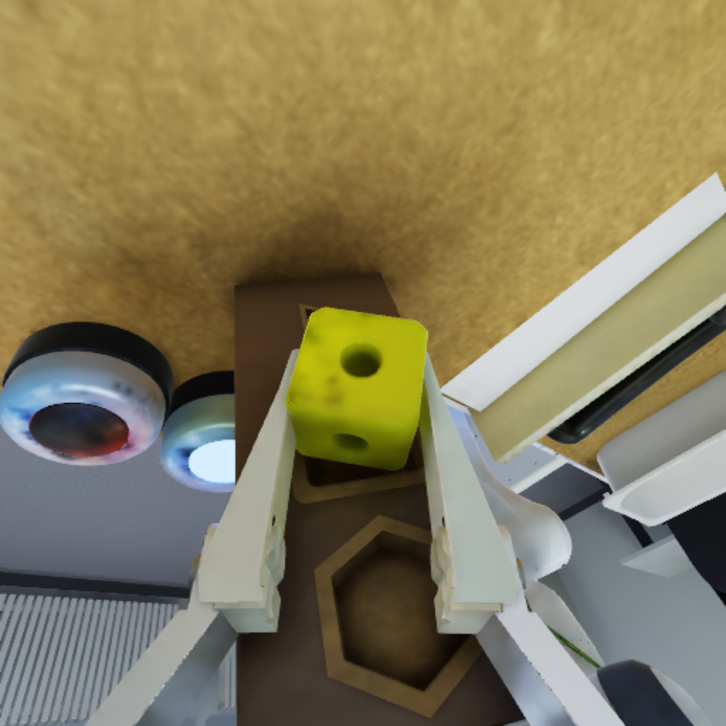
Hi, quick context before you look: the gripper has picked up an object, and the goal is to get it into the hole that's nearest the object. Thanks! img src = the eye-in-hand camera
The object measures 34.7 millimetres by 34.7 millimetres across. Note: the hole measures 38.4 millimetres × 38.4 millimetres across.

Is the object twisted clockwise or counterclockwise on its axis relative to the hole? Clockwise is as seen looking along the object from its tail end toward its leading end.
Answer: Clockwise

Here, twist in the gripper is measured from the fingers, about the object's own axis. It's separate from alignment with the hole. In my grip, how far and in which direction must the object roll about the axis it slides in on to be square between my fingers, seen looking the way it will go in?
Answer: 9° counterclockwise

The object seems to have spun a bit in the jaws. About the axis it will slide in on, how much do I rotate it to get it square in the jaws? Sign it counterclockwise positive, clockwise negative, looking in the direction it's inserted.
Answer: 9°

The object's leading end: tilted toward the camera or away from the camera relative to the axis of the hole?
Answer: Away

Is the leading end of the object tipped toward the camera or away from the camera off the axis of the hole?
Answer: Away
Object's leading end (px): (357,416)
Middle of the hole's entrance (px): (357,430)
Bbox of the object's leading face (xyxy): [295, 366, 413, 474]
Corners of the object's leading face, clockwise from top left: (319,366), (413,381), (402,474), (295,455)
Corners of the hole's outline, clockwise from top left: (295,396), (396,383), (427,468), (308,488)
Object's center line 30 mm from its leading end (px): (360,368)
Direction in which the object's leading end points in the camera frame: [-0.03, 0.55, 0.83]
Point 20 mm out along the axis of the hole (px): (359,390)
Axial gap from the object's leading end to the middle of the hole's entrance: 6.9 mm
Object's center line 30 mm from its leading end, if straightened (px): (361,350)
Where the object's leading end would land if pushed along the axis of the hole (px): (357,429)
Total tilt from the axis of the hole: 13°
